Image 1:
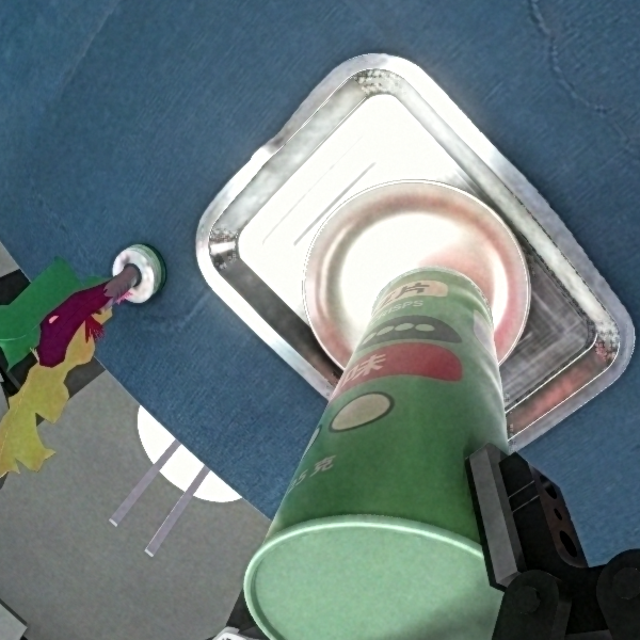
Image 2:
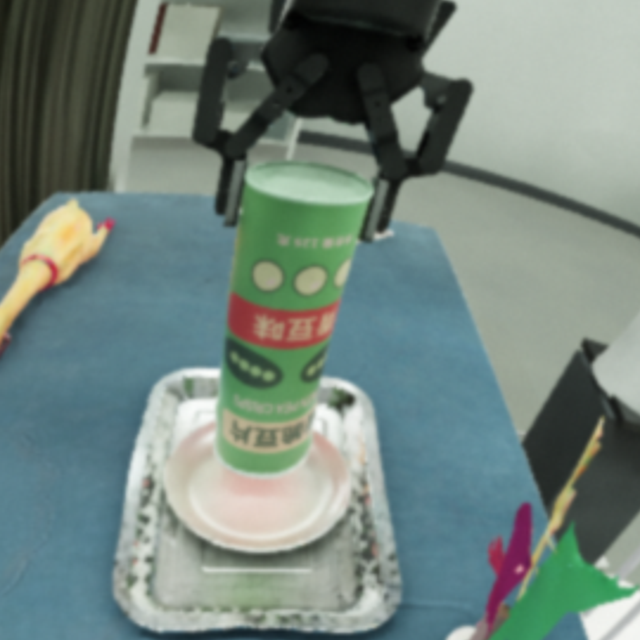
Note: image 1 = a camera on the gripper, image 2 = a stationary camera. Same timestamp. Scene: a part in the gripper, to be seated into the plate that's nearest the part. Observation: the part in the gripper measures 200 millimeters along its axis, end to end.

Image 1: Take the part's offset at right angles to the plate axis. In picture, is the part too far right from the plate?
Yes

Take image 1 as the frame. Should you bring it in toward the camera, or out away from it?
In toward the camera

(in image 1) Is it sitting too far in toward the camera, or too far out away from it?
Too far out away from it
